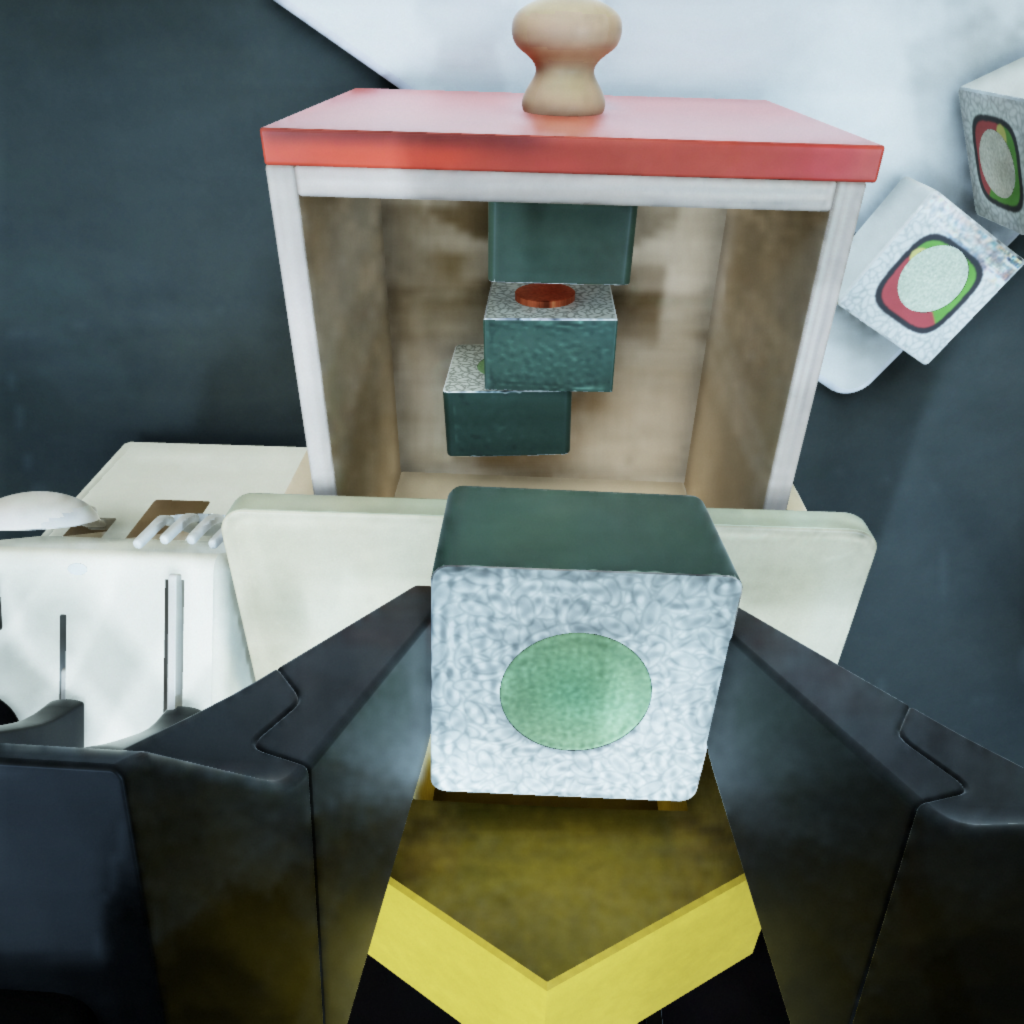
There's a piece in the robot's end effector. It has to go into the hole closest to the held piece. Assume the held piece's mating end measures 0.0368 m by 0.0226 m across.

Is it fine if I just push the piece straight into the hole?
Not yet. Swing the piece's back end 7° to the near side, pivoting on its leading end. Shift the piece 0.0017 m left and 0.0053 m to the far side. Then guide it straight in.
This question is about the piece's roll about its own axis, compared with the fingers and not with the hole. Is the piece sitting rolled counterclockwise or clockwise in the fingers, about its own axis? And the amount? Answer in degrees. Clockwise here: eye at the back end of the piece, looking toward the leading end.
1° counterclockwise
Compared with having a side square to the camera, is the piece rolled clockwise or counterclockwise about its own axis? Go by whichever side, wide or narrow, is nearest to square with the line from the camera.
counterclockwise
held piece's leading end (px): (560, 742)
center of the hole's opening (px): (549, 735)
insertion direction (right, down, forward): [-0.01, 0.83, 0.55]
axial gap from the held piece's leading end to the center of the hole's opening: 0.0049 m
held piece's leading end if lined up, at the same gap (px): (550, 714)
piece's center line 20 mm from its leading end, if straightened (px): (566, 643)
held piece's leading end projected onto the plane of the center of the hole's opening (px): (558, 763)
